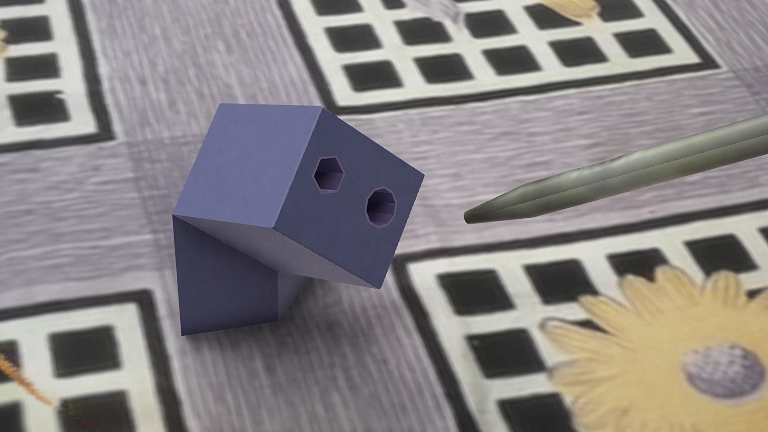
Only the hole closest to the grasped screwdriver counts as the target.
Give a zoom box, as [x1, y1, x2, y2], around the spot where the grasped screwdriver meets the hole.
[300, 80, 580, 360]
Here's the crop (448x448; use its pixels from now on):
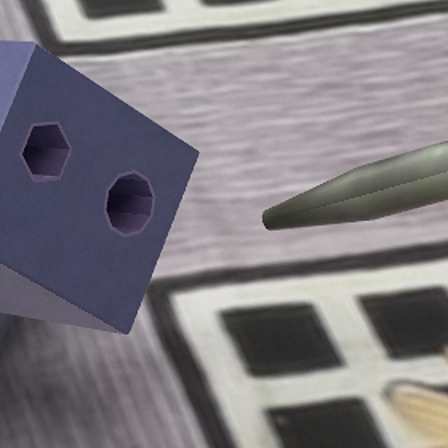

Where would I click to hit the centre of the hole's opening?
[129, 203]

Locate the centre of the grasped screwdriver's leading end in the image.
[268, 220]

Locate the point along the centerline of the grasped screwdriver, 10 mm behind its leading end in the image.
[336, 201]

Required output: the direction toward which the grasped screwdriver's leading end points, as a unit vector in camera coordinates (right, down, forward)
[-0.71, 0.21, 0.67]

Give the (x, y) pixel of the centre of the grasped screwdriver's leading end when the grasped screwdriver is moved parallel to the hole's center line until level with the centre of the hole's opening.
[114, 203]

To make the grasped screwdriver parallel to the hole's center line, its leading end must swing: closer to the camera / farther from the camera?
Farther

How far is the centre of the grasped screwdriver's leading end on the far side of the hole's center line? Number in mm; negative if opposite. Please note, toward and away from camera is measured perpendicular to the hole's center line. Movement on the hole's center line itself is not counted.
-2.5

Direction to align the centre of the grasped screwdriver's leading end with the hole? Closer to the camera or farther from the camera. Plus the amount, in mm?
2.5 mm farther

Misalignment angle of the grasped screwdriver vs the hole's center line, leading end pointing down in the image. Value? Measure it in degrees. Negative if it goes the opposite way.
16.8

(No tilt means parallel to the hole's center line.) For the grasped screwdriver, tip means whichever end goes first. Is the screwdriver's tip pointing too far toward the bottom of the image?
Yes
